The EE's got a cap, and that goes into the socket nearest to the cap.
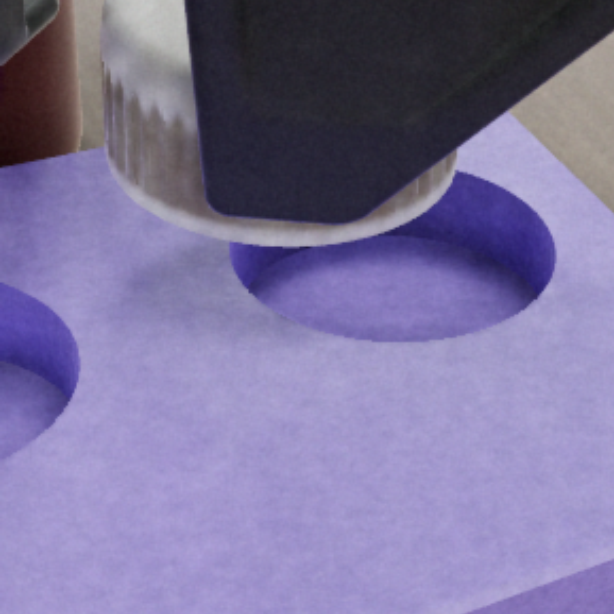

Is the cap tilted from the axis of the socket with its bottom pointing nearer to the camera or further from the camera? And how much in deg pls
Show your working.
If it were straight, the cap would be seen about 58° from end-on
It's seen about 58° from end-on
Its tail end leans 58 - 58 = 0°
=> 0°

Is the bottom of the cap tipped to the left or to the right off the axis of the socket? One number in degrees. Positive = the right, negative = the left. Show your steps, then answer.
Bottom at [285, 151]
10 mm back along its center line: [284, 52]
If it were straight, that would be at [282, 52]
The difference has a component of 1.9 px to the right
At about 12.03 px/mm, that's 1.9 / 12.03 = 0.2 mm
Its tail end leans asin(0.2 / 10) = 1° that way, so its bottom points to the left
=> -1

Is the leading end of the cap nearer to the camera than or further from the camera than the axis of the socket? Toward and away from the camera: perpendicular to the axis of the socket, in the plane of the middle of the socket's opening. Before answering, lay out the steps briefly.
Bottom at [285, 151], socket at [395, 246]
Gap along the axis ≈ 13.7 mm
Pushed straight in, it lands at [288, 277]
Its miss has a component of 32.2 px nearer to the camera
Scale that way ≈ 6.0 px/mm
Offset = 32.2 / 6.0 = 5.4 mm
=> Nearer
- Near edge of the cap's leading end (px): [281, 249]
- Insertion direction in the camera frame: [-0.14, 0.78, 0.61]
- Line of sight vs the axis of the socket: 56°
